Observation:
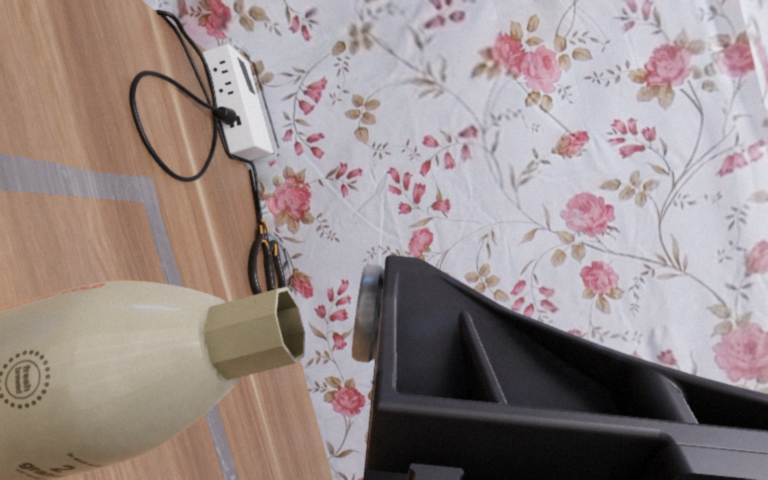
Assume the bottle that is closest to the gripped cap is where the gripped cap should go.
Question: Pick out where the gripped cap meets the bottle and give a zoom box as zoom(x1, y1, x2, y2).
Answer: zoom(260, 200, 470, 410)
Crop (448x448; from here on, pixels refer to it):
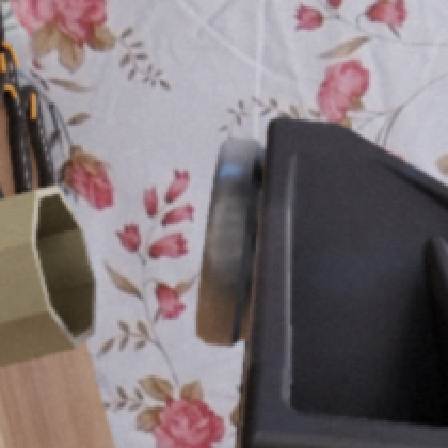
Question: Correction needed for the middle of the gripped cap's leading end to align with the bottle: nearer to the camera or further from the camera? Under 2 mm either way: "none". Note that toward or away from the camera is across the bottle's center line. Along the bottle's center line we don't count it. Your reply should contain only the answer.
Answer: none
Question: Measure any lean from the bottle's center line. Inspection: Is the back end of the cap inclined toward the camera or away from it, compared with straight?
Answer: The back end is inclined 8° away from the camera.
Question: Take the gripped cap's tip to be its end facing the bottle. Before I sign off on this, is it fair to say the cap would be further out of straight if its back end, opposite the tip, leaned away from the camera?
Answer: Yes
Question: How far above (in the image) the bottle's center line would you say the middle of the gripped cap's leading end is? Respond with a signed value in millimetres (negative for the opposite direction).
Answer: -1.6
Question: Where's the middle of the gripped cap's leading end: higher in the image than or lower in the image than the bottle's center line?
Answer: lower
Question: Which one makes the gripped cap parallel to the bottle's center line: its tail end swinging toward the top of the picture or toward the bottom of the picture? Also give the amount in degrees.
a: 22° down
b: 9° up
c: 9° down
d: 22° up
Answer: d
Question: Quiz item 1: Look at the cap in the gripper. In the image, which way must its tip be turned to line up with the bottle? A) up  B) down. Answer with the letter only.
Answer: B
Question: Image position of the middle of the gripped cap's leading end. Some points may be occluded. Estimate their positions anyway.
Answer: (209,237)
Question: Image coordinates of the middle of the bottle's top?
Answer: (66,264)
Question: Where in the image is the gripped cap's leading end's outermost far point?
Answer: (215,231)
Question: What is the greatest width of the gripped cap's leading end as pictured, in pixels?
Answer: 207 px
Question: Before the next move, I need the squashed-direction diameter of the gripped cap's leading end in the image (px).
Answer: 11 px
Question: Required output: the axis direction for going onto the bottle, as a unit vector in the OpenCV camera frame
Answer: [-0.96, 0.26, 0.10]
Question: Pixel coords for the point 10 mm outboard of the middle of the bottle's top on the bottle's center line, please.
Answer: (123,249)
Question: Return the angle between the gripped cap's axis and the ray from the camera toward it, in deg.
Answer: 87°
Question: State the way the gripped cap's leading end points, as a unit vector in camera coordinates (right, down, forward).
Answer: [-0.99, -0.12, 0.02]
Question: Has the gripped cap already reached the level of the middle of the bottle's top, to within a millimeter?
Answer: no
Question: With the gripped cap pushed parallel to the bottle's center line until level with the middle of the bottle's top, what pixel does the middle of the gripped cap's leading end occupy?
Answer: (68,273)
